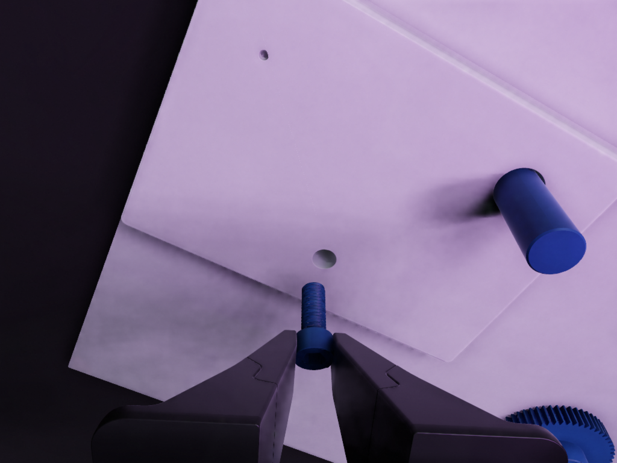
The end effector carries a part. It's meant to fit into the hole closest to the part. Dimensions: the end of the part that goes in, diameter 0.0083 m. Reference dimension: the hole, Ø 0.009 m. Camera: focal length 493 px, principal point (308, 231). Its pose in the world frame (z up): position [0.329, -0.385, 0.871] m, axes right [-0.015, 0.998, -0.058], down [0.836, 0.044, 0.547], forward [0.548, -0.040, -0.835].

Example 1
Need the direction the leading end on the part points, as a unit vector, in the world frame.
[-0.18, -0.07, -0.98]
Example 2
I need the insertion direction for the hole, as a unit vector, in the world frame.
[0.00, 0.00, -1.00]
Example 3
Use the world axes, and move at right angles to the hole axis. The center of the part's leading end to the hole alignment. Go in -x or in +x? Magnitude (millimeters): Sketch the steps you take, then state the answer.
Move right ≈ 3.3 mm, along [0.02, 1.00, 0.00]
Move away from the camera ≈ -0.4 mm, along [1.00, -0.02, 0.00]
x: 3.3 × 0.02 + -0.4 × 1.0 = -0.3 mm
Answer: -x, 0.3 mm
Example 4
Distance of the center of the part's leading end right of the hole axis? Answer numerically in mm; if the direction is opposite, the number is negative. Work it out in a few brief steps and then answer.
Leading end at (313, 289), hole at (324, 259)
Gap along the axis ≈ 17.8 mm
Pushed straight in, it lands at (315, 259)
Its miss has a component of 8.5 px left
Scale that way ≈ 2.62 px/mm
Offset = 8.5 / 2.62 = 3.2 mm
Answer: -3.2
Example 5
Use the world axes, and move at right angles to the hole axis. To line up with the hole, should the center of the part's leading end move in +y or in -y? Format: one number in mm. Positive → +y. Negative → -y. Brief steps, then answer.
Move right ≈ 3.3 mm, along [0.02, 1.00, 0.00]
Move away from the camera ≈ -0.4 mm, along [1.00, -0.02, 0.00]
y: 3.3 × 1.0 + -0.4 × -0.02 = 3.3 mm
Answer: 3.3
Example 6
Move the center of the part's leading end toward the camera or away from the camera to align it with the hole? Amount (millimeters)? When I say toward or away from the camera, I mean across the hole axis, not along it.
Toward, 0.4 mm
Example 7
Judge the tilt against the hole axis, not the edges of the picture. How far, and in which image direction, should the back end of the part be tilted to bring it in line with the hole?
4° to the left
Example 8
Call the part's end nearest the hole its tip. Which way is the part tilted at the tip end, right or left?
Left
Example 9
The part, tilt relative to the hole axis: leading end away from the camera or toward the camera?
Toward
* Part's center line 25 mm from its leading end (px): (314, 350)
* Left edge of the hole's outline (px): (312, 258)
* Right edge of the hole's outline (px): (336, 260)
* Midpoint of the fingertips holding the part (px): (317, 341)
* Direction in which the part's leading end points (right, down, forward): [-0.01, -0.69, 0.73]
